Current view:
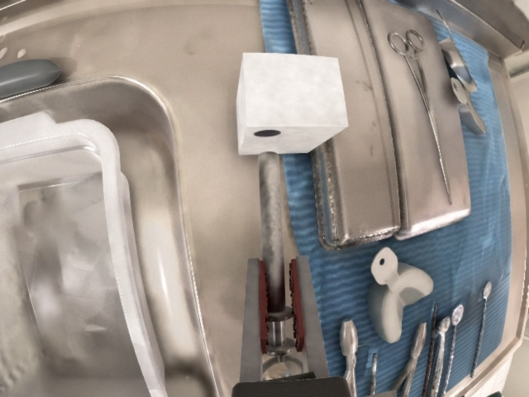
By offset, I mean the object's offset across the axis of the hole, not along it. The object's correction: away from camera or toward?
Toward the camera.
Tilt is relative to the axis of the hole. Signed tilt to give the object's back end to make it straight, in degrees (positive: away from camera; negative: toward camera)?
+5°
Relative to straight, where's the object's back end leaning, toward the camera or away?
It's leaning toward the camera.
